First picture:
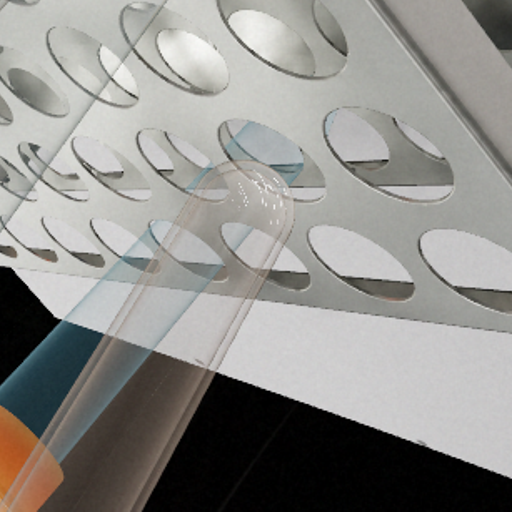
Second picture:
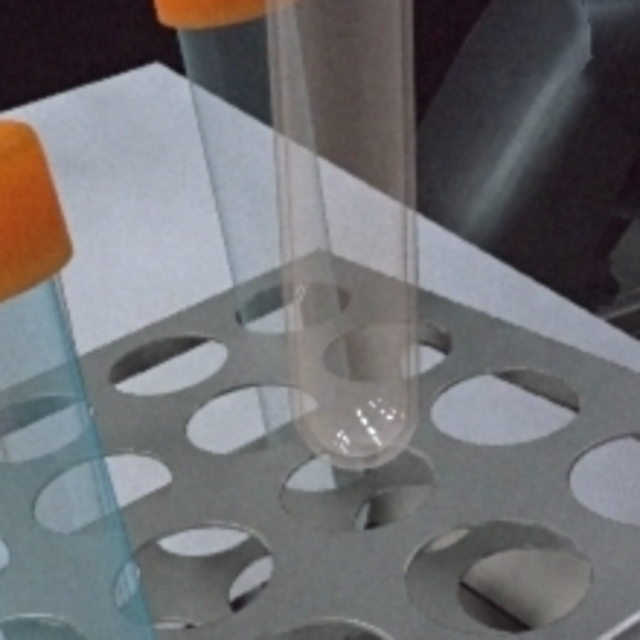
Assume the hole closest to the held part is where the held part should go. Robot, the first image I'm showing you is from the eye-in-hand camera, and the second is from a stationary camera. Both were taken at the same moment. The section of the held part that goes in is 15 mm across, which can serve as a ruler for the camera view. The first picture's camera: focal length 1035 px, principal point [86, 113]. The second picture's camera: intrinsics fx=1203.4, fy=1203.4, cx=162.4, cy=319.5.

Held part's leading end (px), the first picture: [263, 173]
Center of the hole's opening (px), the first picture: [270, 161]
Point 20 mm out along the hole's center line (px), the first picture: [201, 265]
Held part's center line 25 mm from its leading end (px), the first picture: [187, 305]
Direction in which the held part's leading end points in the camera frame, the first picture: [0.50, -0.69, 0.52]
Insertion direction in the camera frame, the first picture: [0.57, -0.72, 0.40]
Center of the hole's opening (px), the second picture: [357, 484]
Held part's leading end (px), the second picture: [357, 462]
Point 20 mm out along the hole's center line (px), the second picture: [332, 337]
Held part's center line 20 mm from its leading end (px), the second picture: [350, 304]
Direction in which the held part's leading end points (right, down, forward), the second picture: [0.09, 0.93, 0.35]
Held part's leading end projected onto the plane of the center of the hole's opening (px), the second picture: [360, 481]
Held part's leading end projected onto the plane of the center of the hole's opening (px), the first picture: [272, 160]
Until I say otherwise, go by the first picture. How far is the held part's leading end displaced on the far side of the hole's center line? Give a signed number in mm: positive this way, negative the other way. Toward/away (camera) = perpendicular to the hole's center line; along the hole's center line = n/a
-0.7
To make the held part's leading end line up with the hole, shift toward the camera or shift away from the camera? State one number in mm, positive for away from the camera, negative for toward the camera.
0.7
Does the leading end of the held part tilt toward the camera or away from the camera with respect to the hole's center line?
Away
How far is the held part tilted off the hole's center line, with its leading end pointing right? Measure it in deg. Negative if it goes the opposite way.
-3.2
